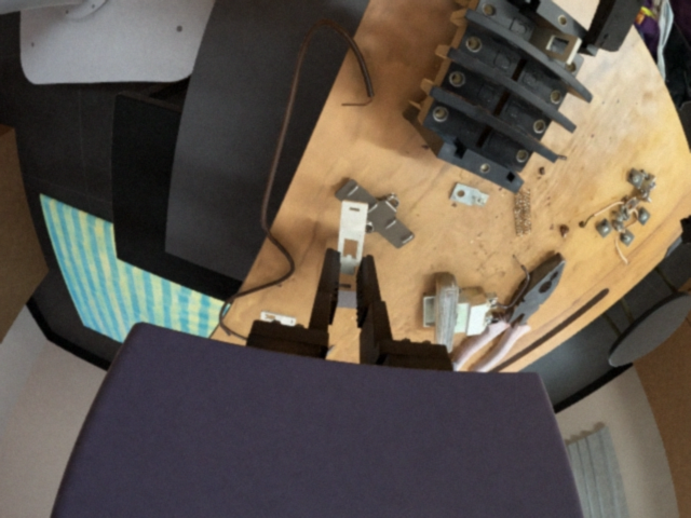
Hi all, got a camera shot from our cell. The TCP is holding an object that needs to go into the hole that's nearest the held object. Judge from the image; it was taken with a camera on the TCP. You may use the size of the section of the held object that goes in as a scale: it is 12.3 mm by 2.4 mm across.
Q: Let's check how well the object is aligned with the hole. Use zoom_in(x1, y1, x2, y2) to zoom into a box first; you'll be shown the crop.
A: zoom_in(280, 150, 430, 300)
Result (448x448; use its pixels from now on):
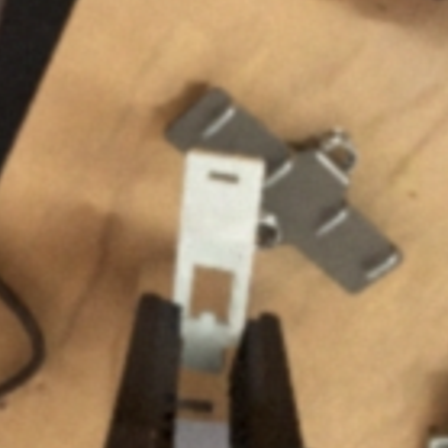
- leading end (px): [202, 369]
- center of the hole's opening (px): [182, 404]
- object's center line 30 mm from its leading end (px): [219, 209]
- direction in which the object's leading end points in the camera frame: [-0.09, 0.88, 0.46]
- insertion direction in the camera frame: [-0.11, 0.74, 0.66]
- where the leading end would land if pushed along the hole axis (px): [190, 441]
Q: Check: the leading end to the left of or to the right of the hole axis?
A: right
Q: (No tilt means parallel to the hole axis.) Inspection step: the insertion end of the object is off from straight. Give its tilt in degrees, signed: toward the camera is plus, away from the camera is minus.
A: 14°
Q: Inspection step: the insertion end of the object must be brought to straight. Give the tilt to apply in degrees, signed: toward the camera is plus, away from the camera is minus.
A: -14°
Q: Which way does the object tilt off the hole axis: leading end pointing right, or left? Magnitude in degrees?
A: right, 2°
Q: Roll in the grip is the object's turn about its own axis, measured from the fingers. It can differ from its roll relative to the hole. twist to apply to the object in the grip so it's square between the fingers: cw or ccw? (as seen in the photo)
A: ccw
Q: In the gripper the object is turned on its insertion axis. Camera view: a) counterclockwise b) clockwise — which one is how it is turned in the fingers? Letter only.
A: b
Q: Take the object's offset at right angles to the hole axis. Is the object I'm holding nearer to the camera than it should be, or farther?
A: It's nearer than it should be.
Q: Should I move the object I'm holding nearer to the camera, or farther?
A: I should move it farther.
